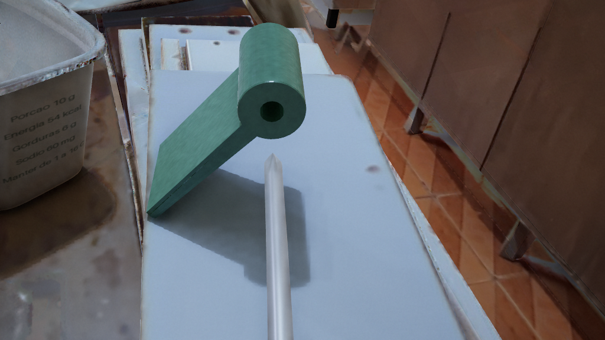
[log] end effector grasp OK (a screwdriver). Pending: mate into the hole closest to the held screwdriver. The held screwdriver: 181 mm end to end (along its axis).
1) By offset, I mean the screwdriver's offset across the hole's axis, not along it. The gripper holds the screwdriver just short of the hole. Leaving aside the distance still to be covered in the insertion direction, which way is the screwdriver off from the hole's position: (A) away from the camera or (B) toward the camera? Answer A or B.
B
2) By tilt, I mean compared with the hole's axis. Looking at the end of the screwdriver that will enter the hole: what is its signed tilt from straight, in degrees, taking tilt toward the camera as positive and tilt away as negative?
-5.5°
